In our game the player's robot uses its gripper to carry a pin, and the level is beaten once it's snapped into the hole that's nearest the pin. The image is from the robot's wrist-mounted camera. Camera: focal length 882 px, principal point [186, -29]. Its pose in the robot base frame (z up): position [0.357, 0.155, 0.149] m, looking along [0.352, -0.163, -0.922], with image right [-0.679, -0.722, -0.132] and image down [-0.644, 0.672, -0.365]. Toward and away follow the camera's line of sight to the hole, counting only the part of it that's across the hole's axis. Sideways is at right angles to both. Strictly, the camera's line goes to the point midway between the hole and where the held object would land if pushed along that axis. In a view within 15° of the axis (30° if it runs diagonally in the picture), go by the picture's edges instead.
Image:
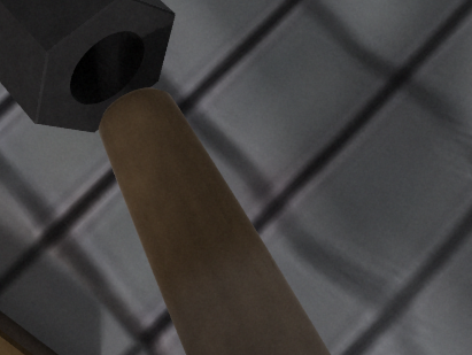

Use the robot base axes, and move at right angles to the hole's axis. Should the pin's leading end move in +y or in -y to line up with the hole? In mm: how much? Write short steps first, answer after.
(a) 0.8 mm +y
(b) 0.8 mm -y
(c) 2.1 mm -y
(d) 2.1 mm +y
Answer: Move right ≈ 2.1 mm, along [0.01, -1.00, 0.02]
Move away from the camera ≈ -0.2 mm, along [-0.27, -0.02, -0.96]
y: 2.1 × -1.0 + -0.2 × -0.02 = -2.1 mm
=> c
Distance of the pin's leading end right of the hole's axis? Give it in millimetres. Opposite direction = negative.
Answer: -2.1
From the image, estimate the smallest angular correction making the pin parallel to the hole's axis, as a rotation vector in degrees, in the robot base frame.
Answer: [4, 3, 14]
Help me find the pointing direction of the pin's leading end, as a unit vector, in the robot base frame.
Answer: [0.94, -0.25, -0.21]
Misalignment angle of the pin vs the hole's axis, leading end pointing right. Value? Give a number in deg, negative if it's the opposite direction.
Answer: +15
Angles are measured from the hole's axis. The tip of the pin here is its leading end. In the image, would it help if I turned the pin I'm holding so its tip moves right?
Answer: No
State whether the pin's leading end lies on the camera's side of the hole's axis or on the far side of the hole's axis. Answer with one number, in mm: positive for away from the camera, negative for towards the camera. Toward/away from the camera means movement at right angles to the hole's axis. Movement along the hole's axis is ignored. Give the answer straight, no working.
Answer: +0.2
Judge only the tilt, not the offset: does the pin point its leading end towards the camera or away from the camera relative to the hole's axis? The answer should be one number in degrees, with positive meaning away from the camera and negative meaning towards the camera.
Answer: -2
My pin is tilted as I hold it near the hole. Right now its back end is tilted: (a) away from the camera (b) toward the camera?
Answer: a
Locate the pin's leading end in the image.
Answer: [130, 105]
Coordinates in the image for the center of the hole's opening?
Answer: [108, 68]
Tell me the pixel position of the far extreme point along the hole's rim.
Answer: [125, 86]
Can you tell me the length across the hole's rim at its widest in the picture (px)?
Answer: 90 px
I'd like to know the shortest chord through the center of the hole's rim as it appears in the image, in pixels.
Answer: 51 px
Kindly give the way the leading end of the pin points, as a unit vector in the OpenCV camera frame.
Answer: [-0.43, -0.70, 0.57]
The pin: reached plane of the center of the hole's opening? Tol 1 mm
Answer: no
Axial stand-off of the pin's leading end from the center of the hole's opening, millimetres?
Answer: 11.7 mm
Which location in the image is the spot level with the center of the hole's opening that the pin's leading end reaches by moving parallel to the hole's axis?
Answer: [101, 75]
